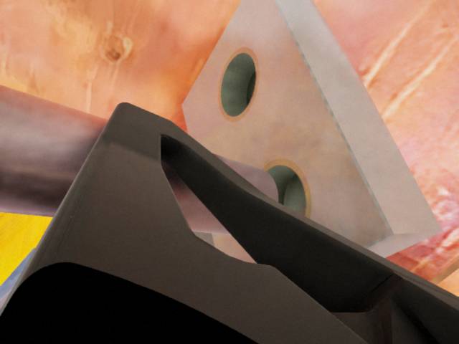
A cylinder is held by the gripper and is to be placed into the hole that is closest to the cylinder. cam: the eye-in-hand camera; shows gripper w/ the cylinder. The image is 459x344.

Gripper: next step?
Swing the cylinder's tail end 7 degrees down in the image and 14 degrees away from the camera, pivoting on its leading end. Move the cylinder 2.7 mm toward the camera. Then guide it straight in.
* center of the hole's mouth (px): (278, 203)
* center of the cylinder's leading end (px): (249, 201)
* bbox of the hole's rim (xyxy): [255, 165, 306, 242]
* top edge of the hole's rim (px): (278, 165)
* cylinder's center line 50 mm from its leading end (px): (107, 171)
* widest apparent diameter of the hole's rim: 78 px
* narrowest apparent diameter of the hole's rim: 51 px
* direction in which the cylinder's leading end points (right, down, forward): [0.68, 0.19, 0.70]
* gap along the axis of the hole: 9.6 mm
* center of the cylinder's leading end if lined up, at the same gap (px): (254, 203)
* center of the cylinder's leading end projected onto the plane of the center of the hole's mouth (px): (273, 202)
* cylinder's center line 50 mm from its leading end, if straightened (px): (86, 198)
